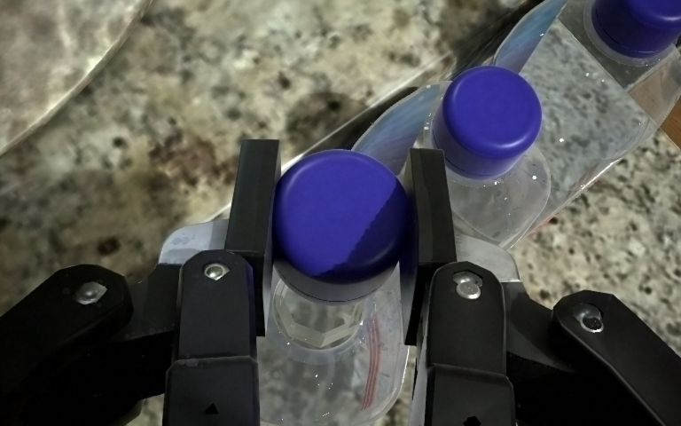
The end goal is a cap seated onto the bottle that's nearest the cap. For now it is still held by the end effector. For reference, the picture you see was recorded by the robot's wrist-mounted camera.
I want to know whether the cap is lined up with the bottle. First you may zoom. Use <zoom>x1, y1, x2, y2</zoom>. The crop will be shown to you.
<zoom>260, 140, 500, 380</zoom>
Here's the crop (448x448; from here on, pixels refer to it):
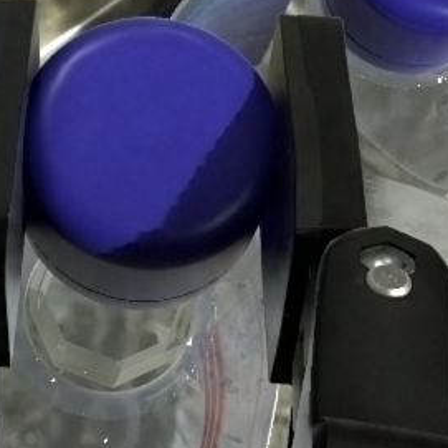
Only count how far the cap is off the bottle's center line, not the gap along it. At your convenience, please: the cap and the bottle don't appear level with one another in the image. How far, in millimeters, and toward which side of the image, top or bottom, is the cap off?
Toward the top, 6 mm
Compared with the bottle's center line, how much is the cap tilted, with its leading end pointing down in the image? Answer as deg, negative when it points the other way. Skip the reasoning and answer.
3.9
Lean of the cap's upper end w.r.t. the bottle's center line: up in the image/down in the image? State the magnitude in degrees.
up, 3.9°
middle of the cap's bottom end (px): (139, 191)
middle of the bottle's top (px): (116, 284)
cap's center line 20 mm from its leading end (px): (152, 130)
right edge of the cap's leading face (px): (259, 194)
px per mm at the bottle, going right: 7.2
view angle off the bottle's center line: 12.1°
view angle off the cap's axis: 19.6°
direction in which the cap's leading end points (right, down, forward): [-0.08, 0.37, 0.93]
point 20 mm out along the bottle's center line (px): (127, 252)
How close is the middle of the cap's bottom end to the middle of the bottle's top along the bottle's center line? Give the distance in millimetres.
Hard to tell when looking along the axis: about 18 to 38 mm. A look from the side would help.
